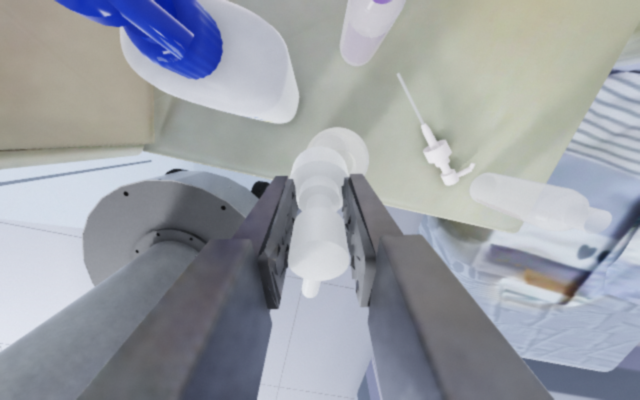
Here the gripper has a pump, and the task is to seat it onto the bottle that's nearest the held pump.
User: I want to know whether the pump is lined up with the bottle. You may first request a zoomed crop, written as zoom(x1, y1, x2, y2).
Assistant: zoom(190, 80, 410, 300)
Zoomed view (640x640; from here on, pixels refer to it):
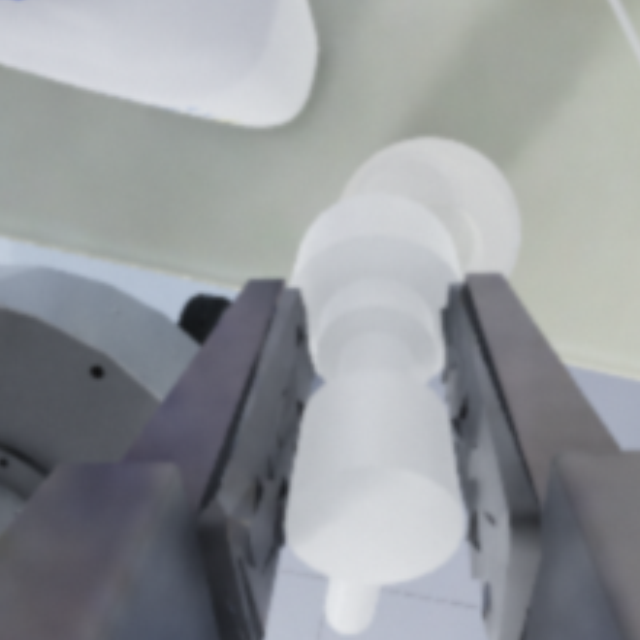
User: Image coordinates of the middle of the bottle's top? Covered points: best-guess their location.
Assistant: [430, 243]
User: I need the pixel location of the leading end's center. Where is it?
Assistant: [377, 269]
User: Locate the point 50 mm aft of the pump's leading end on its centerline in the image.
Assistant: [369, 538]
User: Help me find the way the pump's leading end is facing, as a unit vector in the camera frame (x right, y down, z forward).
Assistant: [0.01, -0.59, 0.81]
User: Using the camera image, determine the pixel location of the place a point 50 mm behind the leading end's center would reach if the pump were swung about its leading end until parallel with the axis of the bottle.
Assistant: [372, 377]
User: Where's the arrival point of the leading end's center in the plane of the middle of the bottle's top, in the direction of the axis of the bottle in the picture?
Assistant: [379, 239]
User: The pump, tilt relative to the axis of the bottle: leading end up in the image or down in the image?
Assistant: Up
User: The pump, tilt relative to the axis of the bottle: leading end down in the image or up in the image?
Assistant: Up
